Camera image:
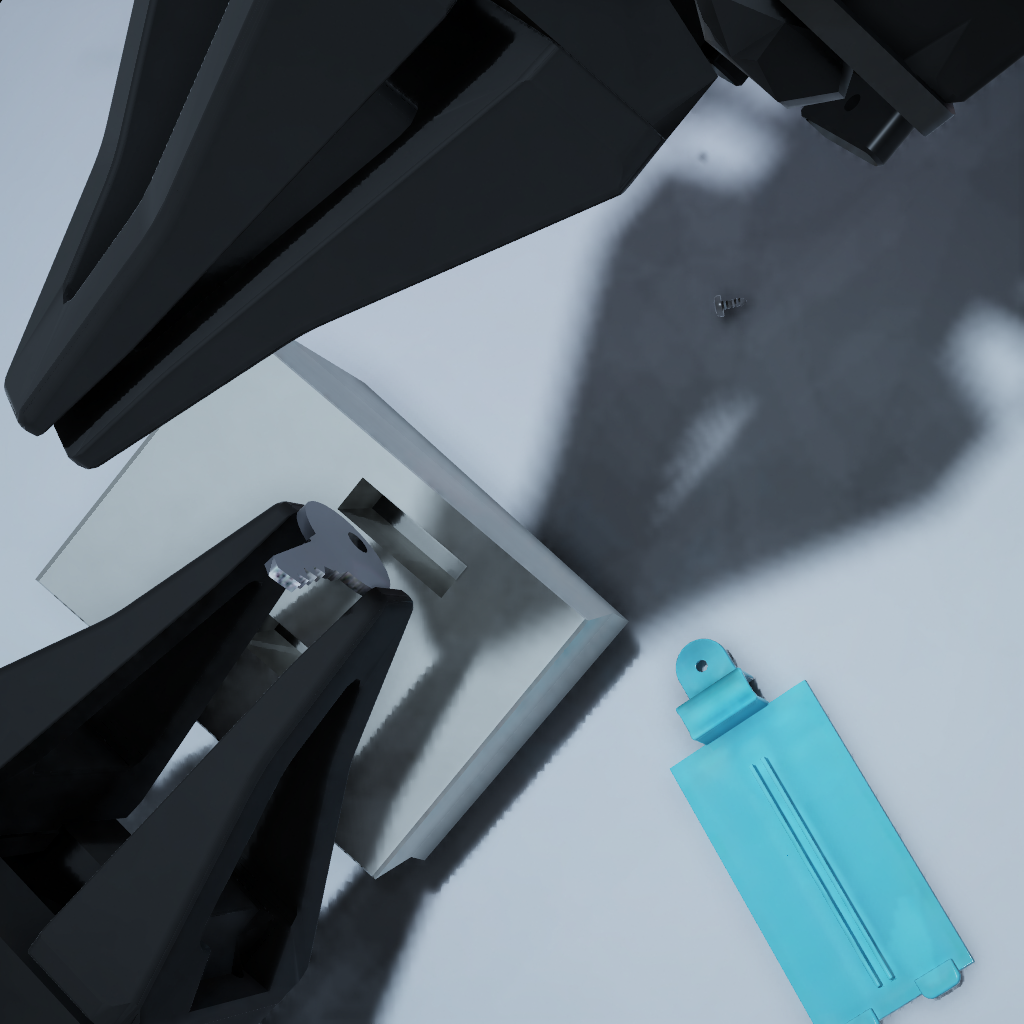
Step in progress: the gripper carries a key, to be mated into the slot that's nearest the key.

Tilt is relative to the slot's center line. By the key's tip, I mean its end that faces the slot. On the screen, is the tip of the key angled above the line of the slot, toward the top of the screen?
Yes
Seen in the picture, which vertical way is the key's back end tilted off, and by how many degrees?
Down, 5°
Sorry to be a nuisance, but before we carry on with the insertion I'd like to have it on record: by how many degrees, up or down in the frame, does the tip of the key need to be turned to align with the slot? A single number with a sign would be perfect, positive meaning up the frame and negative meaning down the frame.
-5°
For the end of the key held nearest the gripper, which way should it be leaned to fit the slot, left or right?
right
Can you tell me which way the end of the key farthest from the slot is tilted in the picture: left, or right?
Left
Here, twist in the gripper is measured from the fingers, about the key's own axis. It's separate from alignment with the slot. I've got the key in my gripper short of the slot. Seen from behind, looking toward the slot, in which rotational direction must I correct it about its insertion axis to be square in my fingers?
Counter-clockwise
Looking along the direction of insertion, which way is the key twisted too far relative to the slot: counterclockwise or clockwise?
clockwise
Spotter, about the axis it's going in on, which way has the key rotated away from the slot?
Clockwise
